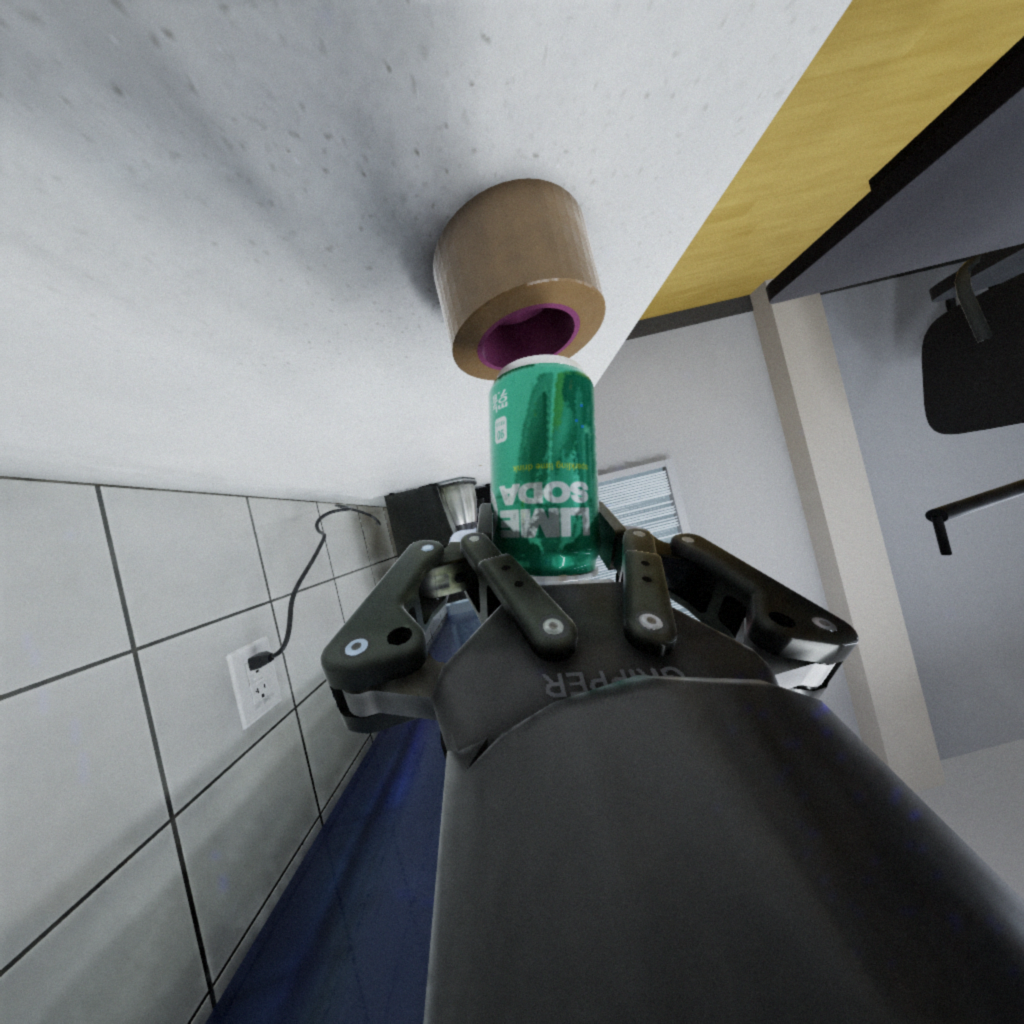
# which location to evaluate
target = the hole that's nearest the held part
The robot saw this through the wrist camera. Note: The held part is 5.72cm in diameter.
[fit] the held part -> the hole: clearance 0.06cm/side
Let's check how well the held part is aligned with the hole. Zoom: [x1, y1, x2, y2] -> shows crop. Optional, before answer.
[220, 260, 810, 850]
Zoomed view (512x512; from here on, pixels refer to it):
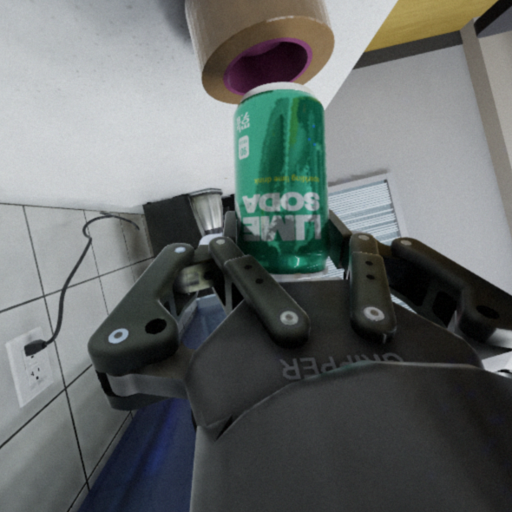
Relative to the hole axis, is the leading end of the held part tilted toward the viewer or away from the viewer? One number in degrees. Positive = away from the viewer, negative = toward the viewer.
4
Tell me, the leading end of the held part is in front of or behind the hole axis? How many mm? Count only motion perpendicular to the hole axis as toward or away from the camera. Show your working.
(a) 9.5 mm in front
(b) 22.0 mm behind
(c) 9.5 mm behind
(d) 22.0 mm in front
Leading end at (277, 102), hole at (267, 71)
Gap along the axis ≈ 32.8 mm
Pushed straight in, it lands at (265, 52)
Its miss has a component of 18.7 px toward the viewer
Scale that way ≈ 0.85 px/mm
Offset = 18.7 / 0.85 = 22.0 mm
Final answer: d
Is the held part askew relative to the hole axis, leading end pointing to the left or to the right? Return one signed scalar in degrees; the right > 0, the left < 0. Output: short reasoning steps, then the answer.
Leading end at (277, 102)
50 mm back along its center line: (280, 180)
If it were straight, that would be at (296, 179)
The difference has a component of 15.8 px to the left
At about 1.61 px/mm, that's 15.8 / 1.61 = 9.8 mm
Its back end leans asin(9.8 / 50) = 11° that way, so its leading end points to the right
Final answer: 11
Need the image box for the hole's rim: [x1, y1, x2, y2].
[227, 41, 307, 93]
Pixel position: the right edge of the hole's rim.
(307, 57)
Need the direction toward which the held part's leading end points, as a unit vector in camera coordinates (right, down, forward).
[-0.03, -1.00, 0.04]
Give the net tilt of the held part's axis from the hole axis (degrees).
12
